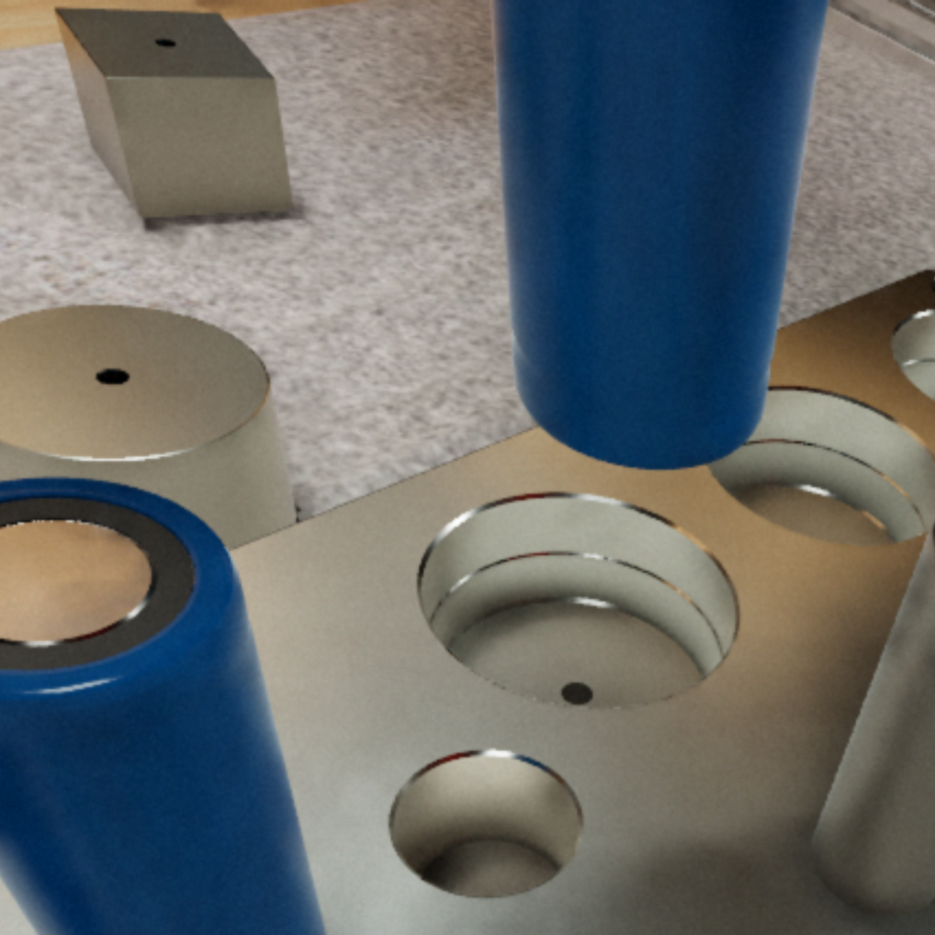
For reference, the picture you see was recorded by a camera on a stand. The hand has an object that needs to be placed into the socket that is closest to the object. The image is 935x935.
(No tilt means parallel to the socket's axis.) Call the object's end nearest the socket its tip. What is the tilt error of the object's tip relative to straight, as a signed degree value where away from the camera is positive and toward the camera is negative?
+3°
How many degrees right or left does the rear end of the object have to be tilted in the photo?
3° right.
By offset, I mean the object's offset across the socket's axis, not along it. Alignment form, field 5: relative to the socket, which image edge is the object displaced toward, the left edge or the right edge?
Right edge
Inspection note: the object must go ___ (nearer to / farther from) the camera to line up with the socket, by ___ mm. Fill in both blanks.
Nearer to, 3.1 mm
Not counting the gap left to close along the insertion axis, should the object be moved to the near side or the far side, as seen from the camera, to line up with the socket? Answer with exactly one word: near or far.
near
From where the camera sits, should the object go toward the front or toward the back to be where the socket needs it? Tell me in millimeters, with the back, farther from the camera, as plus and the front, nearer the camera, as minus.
-3.1 mm
